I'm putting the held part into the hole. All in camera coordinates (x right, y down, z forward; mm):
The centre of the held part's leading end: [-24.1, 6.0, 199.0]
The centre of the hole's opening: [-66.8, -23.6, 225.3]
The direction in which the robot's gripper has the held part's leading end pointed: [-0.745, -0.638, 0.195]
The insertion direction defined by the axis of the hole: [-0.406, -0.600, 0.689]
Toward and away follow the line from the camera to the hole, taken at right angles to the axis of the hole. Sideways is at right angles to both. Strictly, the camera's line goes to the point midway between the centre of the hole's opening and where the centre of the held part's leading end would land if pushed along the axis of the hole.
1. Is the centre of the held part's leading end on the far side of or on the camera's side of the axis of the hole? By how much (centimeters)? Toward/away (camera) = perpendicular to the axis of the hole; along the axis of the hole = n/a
Far side, 0.94 cm
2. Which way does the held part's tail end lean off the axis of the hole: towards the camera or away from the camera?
Away
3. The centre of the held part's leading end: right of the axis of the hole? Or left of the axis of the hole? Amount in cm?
Right, 2.16 cm
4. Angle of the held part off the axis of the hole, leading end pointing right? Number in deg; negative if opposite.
-22
